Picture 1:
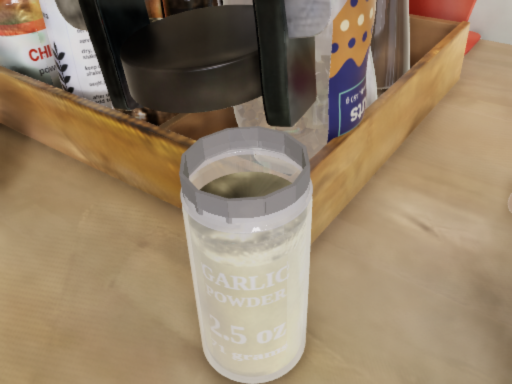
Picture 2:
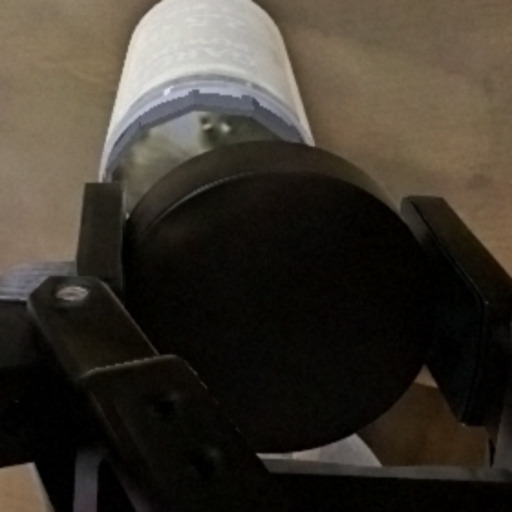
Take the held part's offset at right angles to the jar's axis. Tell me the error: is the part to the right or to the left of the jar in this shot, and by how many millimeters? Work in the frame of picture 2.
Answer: To the right, 8 millimeters

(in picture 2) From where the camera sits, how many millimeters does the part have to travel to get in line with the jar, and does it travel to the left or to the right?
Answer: 8 mm, to the left

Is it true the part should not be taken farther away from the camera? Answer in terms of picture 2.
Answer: No

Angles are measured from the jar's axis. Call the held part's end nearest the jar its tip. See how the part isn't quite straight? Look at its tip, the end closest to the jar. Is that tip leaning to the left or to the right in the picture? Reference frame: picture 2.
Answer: Left

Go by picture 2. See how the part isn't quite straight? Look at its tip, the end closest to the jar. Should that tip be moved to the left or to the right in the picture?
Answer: Right
